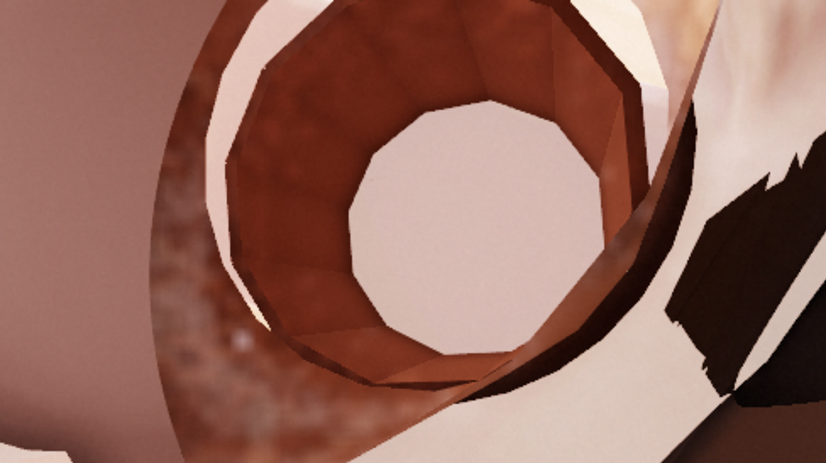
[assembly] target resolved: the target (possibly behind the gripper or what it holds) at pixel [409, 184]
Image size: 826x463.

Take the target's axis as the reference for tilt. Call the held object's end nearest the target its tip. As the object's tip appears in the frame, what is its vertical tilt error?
Tip tilted up
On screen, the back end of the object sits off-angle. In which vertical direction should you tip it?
Up
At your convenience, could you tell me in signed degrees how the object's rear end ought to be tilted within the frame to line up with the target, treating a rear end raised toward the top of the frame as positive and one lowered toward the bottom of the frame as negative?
+2°
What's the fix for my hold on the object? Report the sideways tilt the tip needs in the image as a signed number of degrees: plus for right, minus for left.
-2°
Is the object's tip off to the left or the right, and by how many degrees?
The right, 2°
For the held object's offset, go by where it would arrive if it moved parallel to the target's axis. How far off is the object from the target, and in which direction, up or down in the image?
2.0 mm up
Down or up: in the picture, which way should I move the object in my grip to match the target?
down
